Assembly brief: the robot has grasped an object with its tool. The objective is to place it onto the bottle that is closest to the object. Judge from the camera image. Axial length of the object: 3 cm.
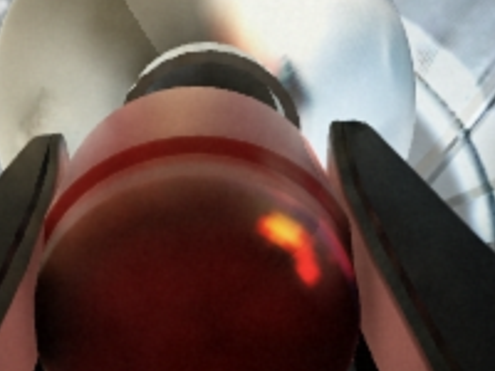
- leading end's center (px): (195, 212)
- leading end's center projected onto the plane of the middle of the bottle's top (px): (195, 184)
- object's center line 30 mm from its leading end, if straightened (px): (197, 304)

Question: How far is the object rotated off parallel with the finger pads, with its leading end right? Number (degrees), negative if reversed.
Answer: 0

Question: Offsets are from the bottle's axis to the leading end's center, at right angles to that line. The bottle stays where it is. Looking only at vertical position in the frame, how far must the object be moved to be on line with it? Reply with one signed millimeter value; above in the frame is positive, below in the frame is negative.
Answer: +5.2 mm

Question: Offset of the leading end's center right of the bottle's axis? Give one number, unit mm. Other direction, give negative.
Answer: -1.6

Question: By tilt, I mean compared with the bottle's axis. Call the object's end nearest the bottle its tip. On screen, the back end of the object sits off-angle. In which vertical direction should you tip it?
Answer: Up

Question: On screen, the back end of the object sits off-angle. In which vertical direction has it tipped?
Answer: Down

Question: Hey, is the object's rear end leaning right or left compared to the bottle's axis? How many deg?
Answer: 0°
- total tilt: 6°
